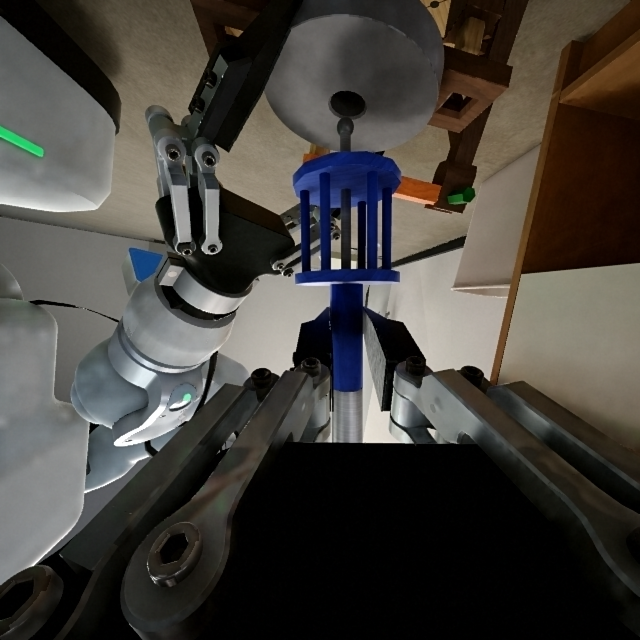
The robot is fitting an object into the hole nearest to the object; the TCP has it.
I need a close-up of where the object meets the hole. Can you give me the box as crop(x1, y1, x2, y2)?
crop(260, 60, 410, 210)
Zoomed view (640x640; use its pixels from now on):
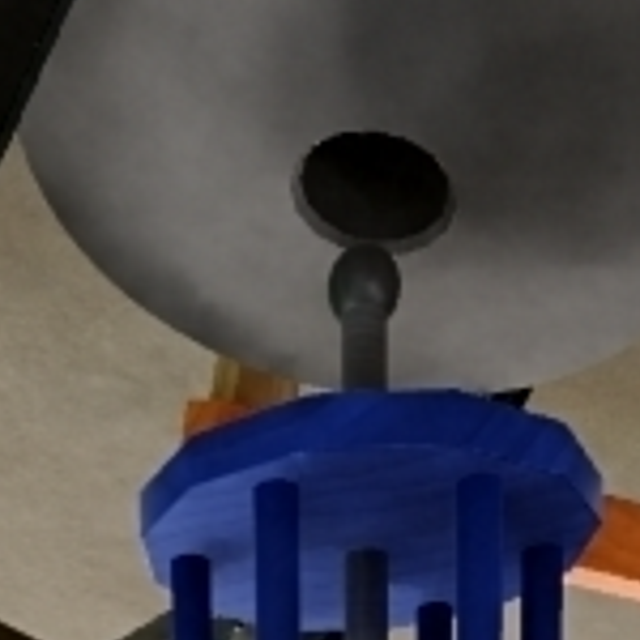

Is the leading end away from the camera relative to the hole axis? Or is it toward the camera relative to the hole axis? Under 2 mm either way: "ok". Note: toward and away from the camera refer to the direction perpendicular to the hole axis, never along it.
toward

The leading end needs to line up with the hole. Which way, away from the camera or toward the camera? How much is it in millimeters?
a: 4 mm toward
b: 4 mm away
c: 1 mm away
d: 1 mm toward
b

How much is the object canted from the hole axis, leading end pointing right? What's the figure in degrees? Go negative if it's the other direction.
-10

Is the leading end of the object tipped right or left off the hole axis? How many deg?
left, 10 degrees
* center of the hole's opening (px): (373,197)
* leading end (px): (363,248)
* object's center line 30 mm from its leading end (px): (365,538)
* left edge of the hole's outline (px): (296,183)
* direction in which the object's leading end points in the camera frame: [-0.02, -1.00, -0.10]
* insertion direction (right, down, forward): [0.16, -0.98, -0.09]
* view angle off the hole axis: 55 degrees
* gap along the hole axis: 8 mm
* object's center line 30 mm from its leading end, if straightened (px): (318,533)
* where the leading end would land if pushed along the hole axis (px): (376,169)
